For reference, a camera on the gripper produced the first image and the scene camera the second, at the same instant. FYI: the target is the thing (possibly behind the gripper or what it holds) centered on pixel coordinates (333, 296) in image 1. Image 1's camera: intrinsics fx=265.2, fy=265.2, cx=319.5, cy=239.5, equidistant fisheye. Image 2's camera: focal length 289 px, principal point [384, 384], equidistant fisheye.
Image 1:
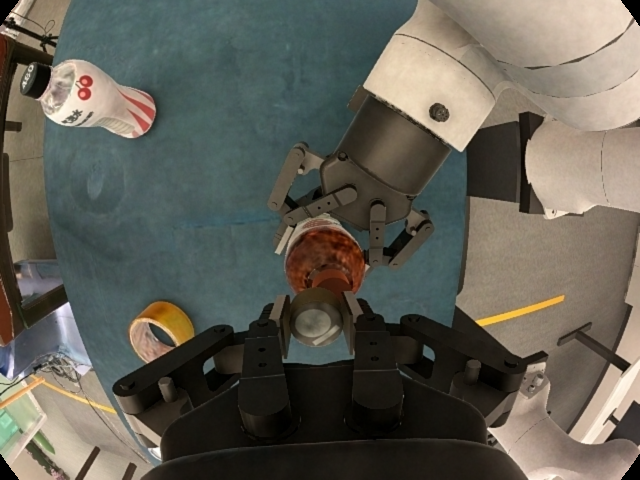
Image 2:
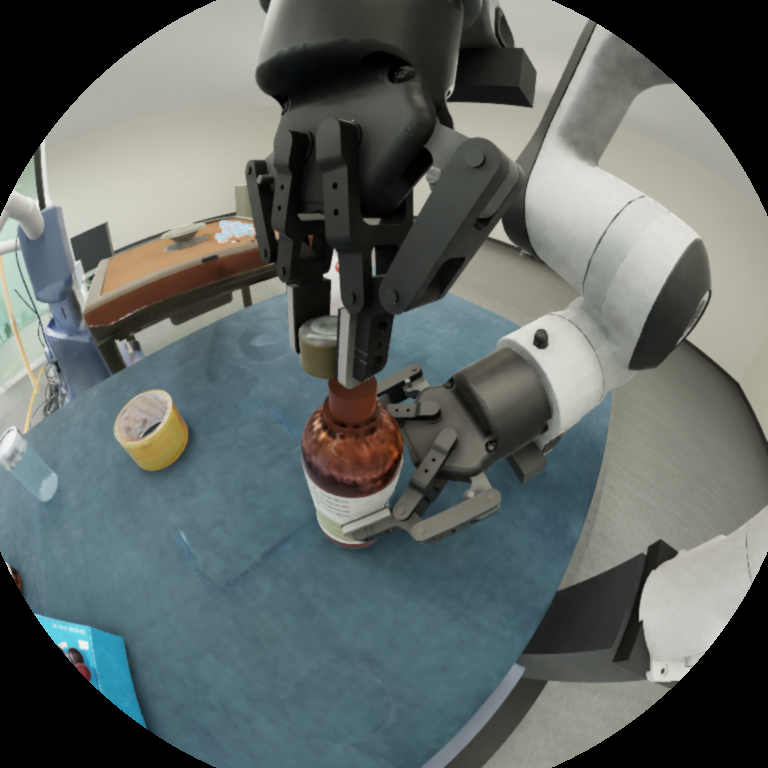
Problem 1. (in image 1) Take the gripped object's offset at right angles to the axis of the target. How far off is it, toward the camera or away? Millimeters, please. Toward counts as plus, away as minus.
-2.2 mm
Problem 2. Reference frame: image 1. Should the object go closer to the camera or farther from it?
Closer
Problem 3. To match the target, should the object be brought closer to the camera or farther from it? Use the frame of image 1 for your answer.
Closer
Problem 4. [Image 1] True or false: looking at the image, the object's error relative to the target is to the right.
False
